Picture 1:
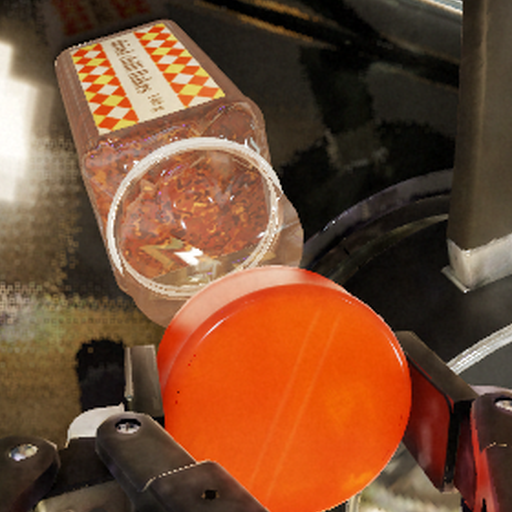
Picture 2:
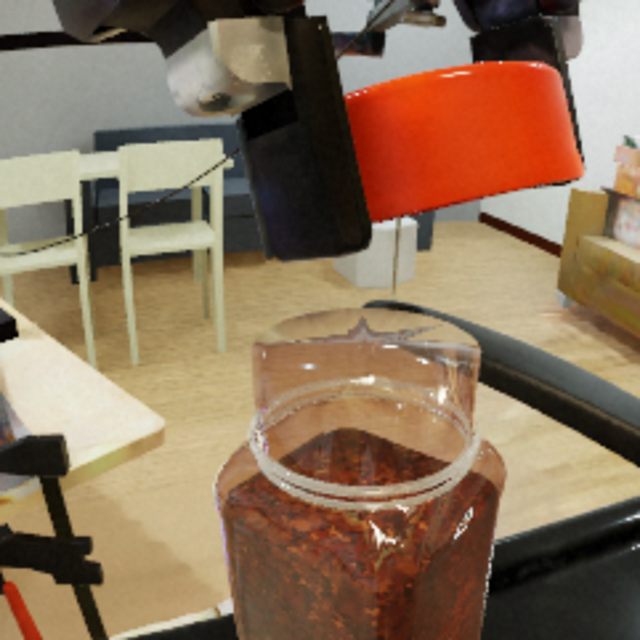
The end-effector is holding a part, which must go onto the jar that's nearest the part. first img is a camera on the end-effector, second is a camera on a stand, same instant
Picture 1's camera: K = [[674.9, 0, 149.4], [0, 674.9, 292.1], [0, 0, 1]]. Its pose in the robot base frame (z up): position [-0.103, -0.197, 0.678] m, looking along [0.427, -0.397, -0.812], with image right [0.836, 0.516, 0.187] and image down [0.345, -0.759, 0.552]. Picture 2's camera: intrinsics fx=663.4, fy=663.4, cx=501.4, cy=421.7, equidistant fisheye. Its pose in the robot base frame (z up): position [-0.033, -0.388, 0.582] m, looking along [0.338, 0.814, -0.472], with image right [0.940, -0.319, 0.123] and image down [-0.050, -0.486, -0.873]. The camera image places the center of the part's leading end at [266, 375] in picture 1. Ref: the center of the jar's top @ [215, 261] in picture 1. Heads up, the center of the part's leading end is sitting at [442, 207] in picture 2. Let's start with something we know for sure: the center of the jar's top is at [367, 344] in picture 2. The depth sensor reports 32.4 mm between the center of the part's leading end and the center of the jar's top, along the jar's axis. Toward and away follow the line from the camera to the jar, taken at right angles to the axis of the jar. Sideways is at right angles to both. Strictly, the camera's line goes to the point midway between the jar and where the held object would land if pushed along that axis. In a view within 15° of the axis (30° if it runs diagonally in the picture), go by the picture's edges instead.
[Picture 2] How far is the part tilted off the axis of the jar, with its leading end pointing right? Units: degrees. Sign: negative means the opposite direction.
18

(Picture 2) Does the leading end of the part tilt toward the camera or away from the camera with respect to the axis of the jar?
Toward

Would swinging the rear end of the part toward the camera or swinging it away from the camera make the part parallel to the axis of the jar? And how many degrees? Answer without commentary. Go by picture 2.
Toward, 12 degrees

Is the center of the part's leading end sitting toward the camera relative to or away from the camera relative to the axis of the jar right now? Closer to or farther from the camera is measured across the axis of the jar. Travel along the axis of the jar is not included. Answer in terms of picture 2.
Toward

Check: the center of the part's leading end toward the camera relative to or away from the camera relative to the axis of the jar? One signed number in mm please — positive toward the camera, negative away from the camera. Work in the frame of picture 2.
7.0

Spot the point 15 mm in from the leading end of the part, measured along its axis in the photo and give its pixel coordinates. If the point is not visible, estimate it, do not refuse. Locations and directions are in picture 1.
[282, 398]

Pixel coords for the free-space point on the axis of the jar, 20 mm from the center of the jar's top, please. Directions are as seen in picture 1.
[237, 302]

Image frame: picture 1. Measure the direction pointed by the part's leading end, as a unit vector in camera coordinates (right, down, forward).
[-0.08, -0.23, 0.97]

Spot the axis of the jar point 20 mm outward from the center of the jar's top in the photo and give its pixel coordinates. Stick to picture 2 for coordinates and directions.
[371, 255]

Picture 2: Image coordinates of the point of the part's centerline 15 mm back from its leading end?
[424, 133]

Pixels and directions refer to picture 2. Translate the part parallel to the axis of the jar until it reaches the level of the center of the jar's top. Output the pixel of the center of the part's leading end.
[428, 360]

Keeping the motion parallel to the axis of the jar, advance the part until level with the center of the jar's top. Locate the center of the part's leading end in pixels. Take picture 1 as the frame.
[229, 301]
